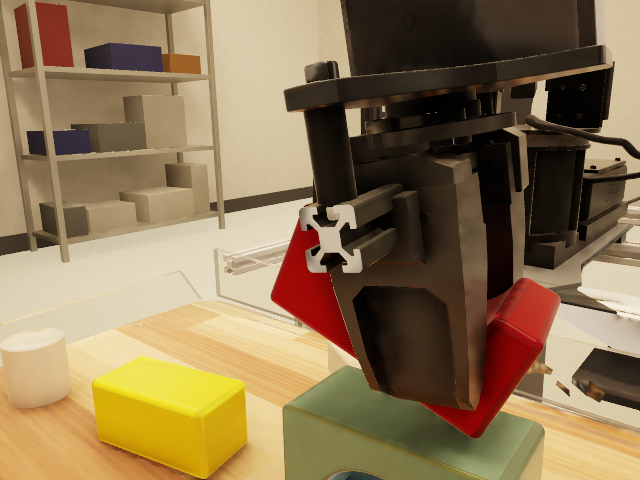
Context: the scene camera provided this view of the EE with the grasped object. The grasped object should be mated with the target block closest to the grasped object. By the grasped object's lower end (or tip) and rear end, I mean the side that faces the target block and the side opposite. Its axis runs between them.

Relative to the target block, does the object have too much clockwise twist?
No.
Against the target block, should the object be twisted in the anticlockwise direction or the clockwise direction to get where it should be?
clockwise
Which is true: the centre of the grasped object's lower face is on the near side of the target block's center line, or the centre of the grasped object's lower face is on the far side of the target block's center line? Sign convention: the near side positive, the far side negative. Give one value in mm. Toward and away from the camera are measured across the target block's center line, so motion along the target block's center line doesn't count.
-5
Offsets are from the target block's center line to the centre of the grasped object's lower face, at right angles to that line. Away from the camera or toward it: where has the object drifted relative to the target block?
Away from it
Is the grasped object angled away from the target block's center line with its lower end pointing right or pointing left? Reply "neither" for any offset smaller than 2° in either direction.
Left
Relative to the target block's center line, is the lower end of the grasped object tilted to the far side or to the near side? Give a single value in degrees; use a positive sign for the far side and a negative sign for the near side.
13
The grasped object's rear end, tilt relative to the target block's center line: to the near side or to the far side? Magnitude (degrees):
Near side, 13°
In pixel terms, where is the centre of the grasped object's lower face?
(387, 341)
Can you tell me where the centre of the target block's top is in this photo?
(407, 412)
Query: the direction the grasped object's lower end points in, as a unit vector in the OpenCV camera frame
[-0.32, 0.83, 0.45]
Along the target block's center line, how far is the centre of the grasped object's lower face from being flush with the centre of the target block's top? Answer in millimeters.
17 mm
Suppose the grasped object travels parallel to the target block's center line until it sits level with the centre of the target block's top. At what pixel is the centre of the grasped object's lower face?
(387, 402)
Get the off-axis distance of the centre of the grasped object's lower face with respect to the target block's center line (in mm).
7 mm
